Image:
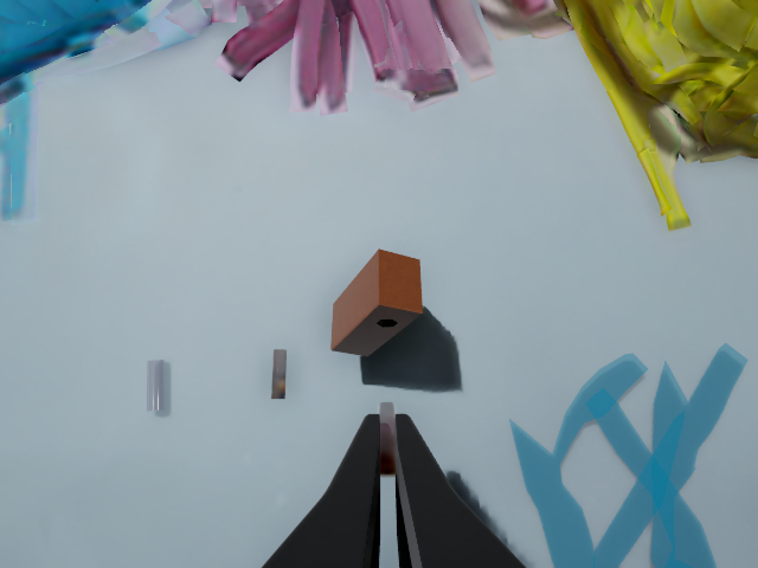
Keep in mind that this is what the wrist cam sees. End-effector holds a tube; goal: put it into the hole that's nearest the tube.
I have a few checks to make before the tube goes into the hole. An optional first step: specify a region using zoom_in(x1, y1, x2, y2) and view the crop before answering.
zoom_in(300, 250, 540, 490)
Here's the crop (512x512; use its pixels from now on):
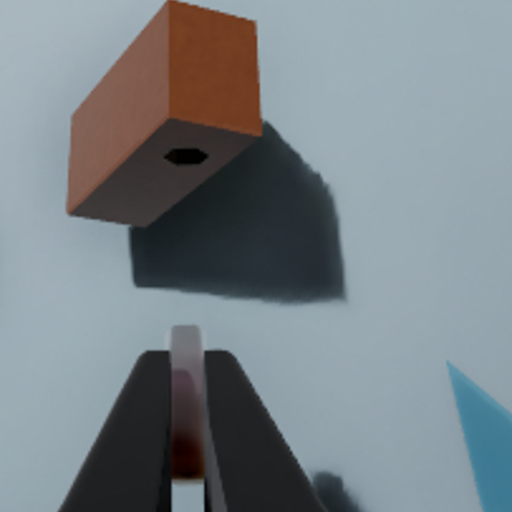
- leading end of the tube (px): (185, 333)
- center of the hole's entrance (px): (186, 156)
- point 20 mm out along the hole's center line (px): (188, 319)
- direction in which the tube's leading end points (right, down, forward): [0.00, -0.75, 0.66]
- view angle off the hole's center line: 65.6°
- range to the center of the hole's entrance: 11.6 cm
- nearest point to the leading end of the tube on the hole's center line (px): (188, 315)
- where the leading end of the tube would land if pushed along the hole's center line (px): (184, 182)
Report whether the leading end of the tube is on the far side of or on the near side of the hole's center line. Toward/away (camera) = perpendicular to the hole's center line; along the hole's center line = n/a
far side
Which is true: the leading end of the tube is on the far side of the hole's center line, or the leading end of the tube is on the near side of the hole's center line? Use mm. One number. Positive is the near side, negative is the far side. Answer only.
-7.9
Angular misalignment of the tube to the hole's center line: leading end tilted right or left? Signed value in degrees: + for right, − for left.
-0.4
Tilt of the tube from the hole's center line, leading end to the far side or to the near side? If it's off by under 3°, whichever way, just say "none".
far side
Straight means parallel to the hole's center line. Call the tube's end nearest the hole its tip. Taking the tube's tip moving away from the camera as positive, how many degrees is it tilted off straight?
12.0°
